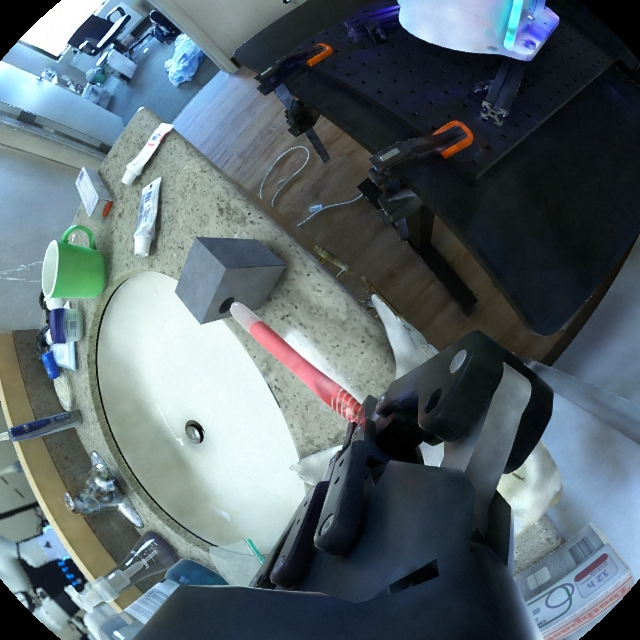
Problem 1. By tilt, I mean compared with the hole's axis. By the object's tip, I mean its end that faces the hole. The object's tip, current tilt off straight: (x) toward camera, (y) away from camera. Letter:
y

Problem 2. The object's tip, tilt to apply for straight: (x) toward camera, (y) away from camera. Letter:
x

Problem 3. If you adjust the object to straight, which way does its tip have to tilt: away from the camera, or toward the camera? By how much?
Toward the camera, 15 degrees

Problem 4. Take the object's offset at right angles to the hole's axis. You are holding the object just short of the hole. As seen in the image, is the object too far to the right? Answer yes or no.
Yes

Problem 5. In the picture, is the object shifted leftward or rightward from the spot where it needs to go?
It's shifted rightward.

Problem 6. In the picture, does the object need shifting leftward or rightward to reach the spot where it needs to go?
It needs shifting leftward.
